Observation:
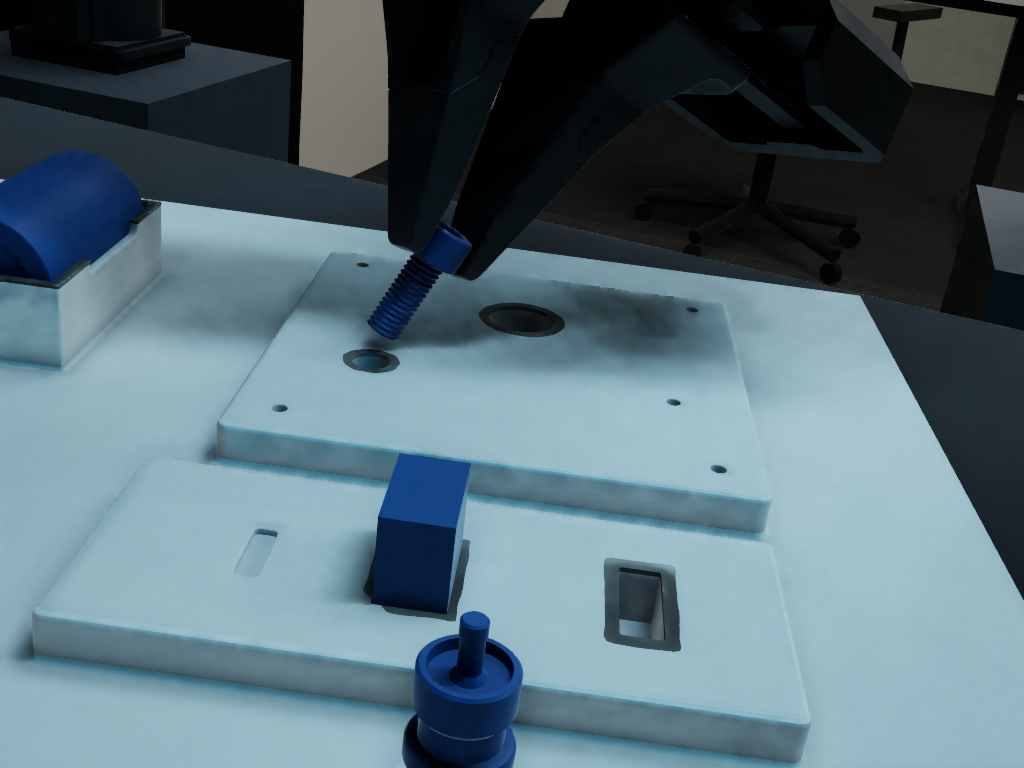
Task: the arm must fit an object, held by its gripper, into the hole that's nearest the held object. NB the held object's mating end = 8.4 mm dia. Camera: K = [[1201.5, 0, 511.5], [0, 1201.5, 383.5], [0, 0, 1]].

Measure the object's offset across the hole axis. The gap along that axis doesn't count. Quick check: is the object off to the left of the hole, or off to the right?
It's off to the right.
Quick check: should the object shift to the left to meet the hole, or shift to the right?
It should shift to the left.
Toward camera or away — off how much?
8.1 mm away from the camera.
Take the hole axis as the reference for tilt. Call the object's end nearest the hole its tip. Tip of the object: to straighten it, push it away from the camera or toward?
Away
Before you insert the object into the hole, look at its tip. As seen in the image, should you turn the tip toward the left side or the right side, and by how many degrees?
The right side, 29 degrees
